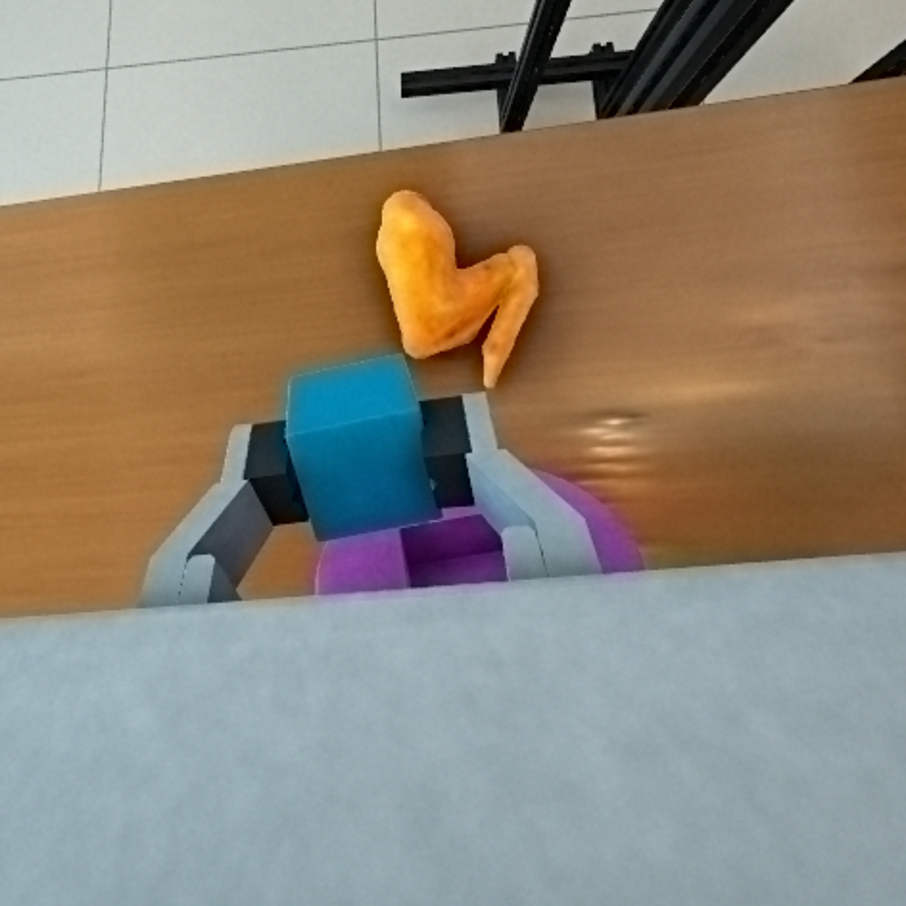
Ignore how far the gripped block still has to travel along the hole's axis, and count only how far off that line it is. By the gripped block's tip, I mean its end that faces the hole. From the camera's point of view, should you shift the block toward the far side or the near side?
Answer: The far side
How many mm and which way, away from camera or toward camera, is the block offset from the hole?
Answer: 1.8 mm toward the camera.
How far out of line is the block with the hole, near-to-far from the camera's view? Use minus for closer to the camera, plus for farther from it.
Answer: -1.8 mm
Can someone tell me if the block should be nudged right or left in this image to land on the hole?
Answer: It should be nudged right.
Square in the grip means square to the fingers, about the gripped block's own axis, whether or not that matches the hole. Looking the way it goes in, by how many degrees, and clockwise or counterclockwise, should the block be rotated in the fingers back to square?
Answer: It should be rotated 7° clockwise back to square.
